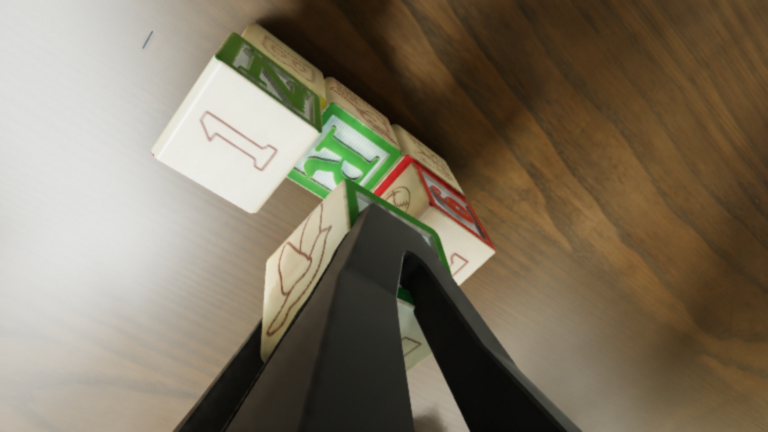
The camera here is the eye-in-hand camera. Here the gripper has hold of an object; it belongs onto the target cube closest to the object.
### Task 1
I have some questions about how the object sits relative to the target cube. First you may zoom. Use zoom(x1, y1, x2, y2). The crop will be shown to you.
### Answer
zoom(180, 120, 490, 430)
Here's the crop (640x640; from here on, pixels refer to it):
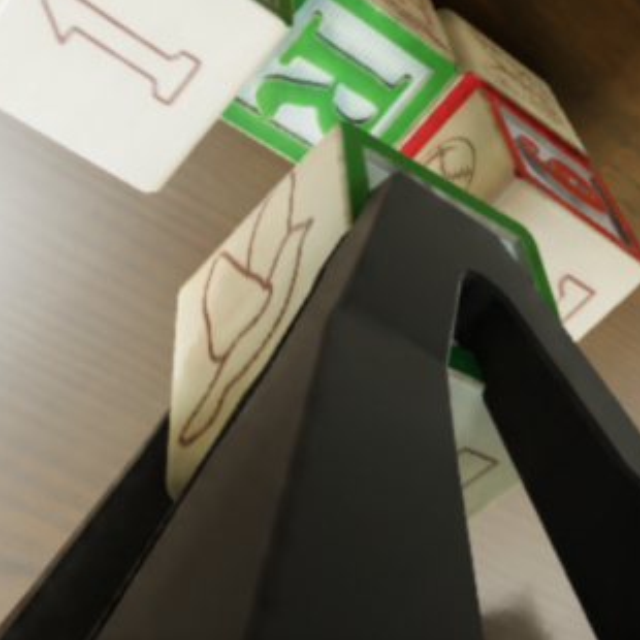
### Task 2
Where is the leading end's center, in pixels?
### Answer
[357, 254]
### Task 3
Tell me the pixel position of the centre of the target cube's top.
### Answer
[333, 88]
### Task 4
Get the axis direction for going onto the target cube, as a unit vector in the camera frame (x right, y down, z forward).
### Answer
[-0.14, -0.52, 0.84]
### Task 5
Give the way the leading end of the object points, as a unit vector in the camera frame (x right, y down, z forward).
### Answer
[-0.14, -0.66, 0.74]
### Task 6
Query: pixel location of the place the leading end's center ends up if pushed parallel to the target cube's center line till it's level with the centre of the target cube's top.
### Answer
[333, 85]
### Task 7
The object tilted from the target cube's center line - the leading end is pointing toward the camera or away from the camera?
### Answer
Toward
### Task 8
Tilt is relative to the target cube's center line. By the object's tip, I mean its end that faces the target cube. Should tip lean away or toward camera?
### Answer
away
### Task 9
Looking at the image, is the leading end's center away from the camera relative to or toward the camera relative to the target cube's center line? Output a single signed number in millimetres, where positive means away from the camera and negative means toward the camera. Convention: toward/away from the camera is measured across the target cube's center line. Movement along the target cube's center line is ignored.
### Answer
-0.5
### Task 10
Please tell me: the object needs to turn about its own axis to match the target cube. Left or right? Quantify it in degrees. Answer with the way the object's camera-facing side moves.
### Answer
0.6° left
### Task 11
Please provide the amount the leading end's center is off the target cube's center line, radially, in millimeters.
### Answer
0.5
